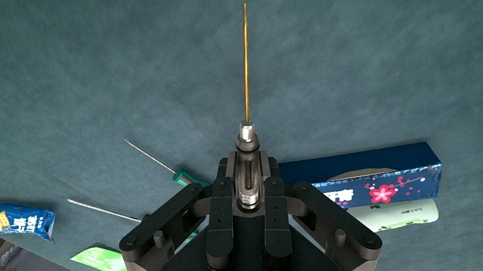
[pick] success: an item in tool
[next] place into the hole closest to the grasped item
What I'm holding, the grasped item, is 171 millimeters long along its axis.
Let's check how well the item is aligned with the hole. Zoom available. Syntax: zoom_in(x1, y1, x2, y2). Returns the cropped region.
zoom_in(190, 130, 290, 230)
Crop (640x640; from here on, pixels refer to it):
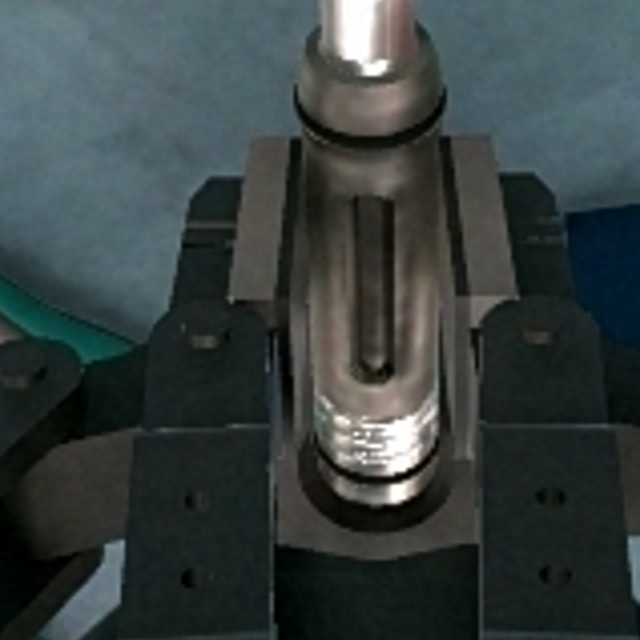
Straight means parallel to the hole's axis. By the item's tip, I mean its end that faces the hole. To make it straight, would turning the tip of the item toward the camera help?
No
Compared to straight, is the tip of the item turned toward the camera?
Yes
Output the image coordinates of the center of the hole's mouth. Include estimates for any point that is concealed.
(377, 463)
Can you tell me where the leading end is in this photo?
(377, 462)
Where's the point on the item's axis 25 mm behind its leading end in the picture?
(375, 345)
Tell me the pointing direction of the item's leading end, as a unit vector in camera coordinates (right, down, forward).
[0.03, 0.80, 0.60]
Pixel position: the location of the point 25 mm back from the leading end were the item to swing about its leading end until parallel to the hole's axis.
(374, 353)
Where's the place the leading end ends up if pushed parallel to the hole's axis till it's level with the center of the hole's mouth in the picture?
(377, 466)
